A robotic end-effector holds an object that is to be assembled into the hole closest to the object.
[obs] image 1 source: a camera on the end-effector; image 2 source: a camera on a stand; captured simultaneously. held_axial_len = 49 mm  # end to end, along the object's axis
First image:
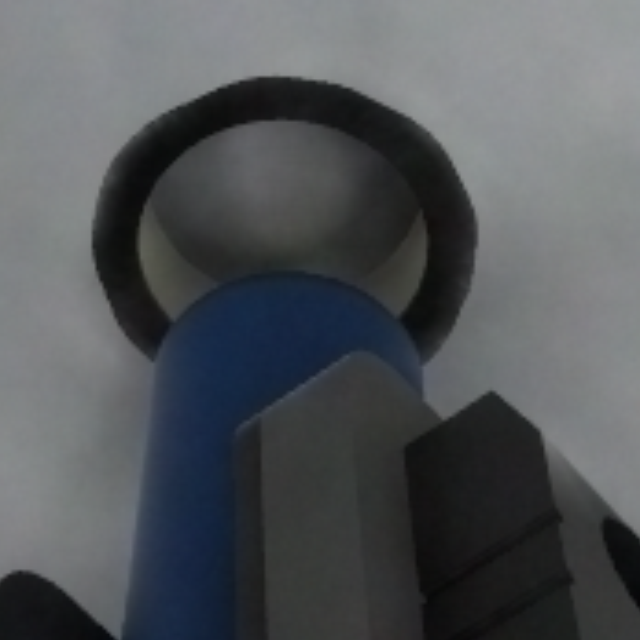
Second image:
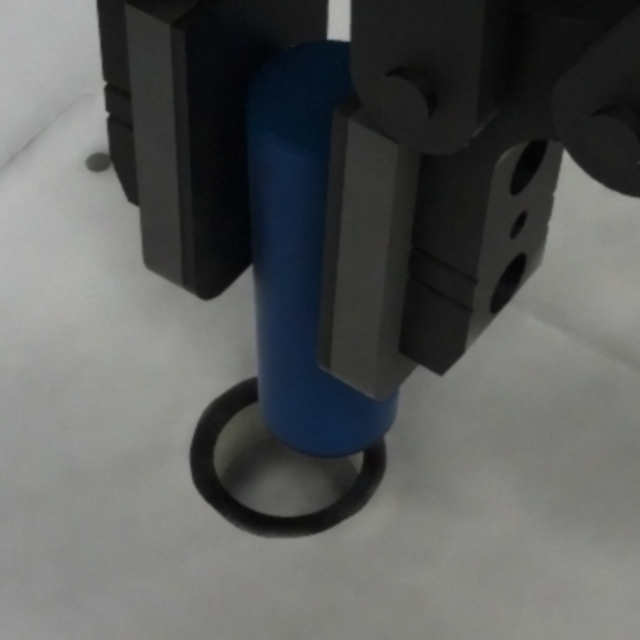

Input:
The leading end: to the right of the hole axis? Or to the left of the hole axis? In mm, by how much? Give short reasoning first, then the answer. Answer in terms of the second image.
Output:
Leading end at (328, 402), hole at (288, 452)
Gap along the axis ≈ 7.1 mm
Pushed straight in, it lands at (329, 438)
Its miss has a component of 40.9 px right
Scale that way ≈ 8.75 px/mm
Offset = 40.9 / 8.75 = 4.7 mm
Final answer: right, 4.7 mm

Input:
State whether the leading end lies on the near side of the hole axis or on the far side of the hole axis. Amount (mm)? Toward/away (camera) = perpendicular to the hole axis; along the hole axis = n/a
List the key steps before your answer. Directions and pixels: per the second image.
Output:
The second image: leading end at (328, 402), hole at (288, 452)
The first image: leading end at (288, 383), hole at (282, 249)
Let g be the gap along the axis, d the offset away from the second image's camera, and s the offset to the right in the second image
s ≈ 4.7 mm
In the second image it looks 5.3 mm out along the axis: 0.56 g + 0.83 d - 0.02 s = 5.3
In the first image it looks 0.6 mm across the axis (right is positive): 0.97 d - 0.22 s = 0.6
Solving: g = 7.1 mm, d = 1.7 mm
Final answer: far side, 1.7 mm

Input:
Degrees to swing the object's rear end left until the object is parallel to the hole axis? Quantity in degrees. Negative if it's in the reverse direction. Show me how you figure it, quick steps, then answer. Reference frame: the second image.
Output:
Leading end at (328, 402)
30 mm back along its center line: (329, 228)
If it were straight, that would be at (327, 228)
The difference has a component of 1.9 px right
At about 9.99 px/mm, that's 1.9 / 9.99 = 0.2 mm
Its rear end leans asin(0.2 / 30) = 0° that way
Final answer: 0

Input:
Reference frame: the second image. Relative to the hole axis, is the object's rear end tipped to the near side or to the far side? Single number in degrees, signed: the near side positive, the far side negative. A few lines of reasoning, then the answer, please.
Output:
If it were straight, the object would be seen about 35° from end-on
It's seen about 35° from end-on
Its rear end leans 35 - 35 = 0°
Final answer: 0
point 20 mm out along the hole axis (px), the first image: (274, 432)
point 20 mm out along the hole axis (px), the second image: (284, 346)
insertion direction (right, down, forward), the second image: [-0.03, 0.65, 0.76]
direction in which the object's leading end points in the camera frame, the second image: [-0.03, 0.65, 0.76]
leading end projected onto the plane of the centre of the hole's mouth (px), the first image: (290, 321)

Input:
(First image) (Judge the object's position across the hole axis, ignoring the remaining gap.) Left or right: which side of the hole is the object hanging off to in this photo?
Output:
right

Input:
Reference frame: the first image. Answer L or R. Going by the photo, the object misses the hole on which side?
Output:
R
